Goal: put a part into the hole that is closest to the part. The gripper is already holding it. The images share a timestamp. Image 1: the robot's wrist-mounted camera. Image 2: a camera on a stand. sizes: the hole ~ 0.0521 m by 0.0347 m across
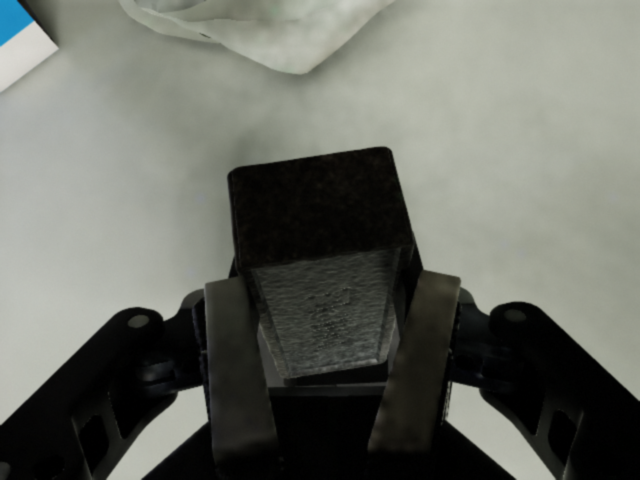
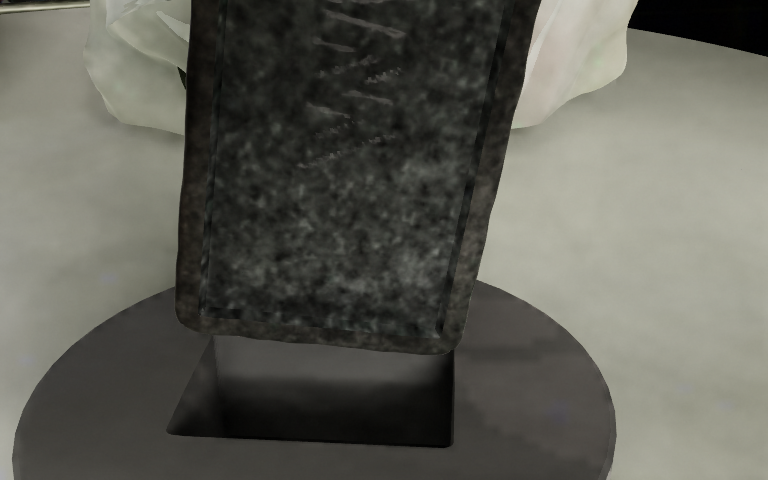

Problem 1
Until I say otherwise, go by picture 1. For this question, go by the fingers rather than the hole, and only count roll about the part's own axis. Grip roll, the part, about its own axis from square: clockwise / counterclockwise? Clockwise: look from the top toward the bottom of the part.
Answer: counterclockwise

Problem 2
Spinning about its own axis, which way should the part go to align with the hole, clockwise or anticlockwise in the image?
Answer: It should go clockwise.

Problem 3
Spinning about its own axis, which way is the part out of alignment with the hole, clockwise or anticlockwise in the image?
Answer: It's out anticlockwise.

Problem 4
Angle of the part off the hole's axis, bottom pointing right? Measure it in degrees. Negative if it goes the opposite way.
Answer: -9

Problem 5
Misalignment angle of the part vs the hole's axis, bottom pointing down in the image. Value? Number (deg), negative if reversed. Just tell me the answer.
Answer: 1

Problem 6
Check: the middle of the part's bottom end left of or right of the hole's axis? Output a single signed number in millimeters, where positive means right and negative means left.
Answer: 0
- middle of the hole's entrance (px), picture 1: (334, 349)
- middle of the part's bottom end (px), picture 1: (328, 338)
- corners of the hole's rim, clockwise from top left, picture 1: (284, 319), (385, 312), (389, 382), (283, 387)
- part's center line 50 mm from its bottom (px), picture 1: (325, 300)
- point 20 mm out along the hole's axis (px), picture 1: (327, 337)
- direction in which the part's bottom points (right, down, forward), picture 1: [0.04, 0.45, 0.89]
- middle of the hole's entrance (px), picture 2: (320, 384)
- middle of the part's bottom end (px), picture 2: (319, 302)
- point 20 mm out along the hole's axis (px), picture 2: (316, 294)
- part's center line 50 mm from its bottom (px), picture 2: (356, 32)
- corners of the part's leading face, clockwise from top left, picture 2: (205, 250), (429, 274), (450, 361), (181, 337)
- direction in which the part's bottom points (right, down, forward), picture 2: [-0.15, 0.89, 0.43]
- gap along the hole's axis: 18 mm
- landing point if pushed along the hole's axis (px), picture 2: (323, 384)
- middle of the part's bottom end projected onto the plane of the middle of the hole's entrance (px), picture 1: (335, 349)
